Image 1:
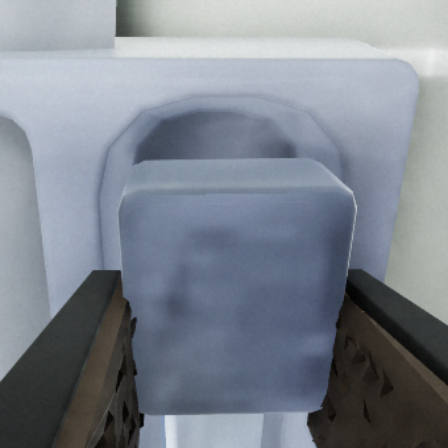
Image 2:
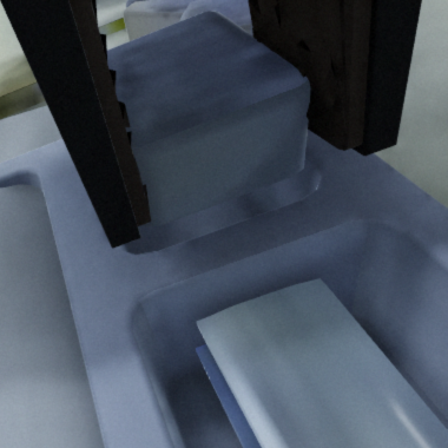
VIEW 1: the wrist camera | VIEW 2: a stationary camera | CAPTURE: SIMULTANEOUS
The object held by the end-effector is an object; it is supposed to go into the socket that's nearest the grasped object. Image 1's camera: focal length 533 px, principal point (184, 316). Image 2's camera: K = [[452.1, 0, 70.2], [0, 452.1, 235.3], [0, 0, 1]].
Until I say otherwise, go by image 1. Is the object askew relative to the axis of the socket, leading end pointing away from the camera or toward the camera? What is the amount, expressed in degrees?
3° toward
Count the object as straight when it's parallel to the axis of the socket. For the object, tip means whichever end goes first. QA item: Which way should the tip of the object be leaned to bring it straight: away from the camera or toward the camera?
The tip should be leaned 3° away from the camera.
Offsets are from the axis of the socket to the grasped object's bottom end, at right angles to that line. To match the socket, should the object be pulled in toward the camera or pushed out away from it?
Pulled in
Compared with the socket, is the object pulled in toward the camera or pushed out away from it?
Pushed out
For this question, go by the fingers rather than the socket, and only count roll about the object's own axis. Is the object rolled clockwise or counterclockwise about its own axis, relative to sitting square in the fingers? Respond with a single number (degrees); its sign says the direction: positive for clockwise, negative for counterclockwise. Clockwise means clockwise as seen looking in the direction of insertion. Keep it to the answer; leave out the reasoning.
-1
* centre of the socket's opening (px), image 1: (221, 246)
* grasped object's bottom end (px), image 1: (223, 263)
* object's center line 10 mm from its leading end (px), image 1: (229, 291)
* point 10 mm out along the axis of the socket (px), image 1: (226, 268)
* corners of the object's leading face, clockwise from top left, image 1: (127, 158), (324, 155), (302, 349), (138, 352)
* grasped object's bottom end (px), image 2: (187, 154)
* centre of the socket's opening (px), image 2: (186, 164)
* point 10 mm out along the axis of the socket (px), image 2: (178, 120)
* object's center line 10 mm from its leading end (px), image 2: (181, 107)
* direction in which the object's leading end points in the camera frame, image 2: [0.29, 0.66, 0.70]
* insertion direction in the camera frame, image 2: [0.30, 0.68, 0.66]
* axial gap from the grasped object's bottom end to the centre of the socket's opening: 3.5 mm
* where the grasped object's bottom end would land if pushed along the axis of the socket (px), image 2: (189, 169)
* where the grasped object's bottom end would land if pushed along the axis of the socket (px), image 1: (221, 255)
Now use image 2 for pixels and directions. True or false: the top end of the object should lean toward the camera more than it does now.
False
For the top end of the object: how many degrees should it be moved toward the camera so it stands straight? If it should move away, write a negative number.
-2°
